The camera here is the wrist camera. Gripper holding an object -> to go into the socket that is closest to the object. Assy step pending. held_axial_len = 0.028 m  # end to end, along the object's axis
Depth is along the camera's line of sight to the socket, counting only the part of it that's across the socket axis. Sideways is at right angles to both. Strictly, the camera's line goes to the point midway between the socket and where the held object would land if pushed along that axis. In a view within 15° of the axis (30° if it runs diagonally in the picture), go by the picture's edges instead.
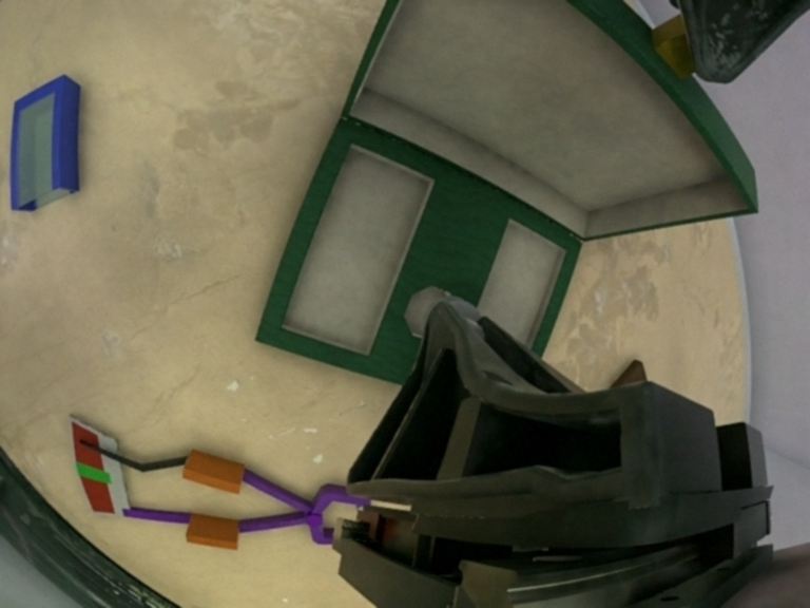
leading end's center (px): (447, 322)
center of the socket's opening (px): (432, 314)
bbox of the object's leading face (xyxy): [420, 295, 473, 348]
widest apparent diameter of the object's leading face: 55 px
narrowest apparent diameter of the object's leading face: 50 px
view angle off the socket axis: 23 degrees
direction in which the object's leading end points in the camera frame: [-0.20, -0.22, 0.96]
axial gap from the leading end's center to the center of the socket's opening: 0.0308 m
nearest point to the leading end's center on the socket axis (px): (454, 326)
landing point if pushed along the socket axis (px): (426, 311)
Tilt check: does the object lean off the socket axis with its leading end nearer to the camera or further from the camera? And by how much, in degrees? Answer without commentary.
2 degrees further
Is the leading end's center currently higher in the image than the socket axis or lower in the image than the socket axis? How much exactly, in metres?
0.0000 m
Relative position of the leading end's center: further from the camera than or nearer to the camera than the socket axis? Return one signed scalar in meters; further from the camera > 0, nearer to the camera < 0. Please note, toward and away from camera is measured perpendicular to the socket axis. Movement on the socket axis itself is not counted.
-0.0039
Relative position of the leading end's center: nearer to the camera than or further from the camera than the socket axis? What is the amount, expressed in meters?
0.0039 m nearer
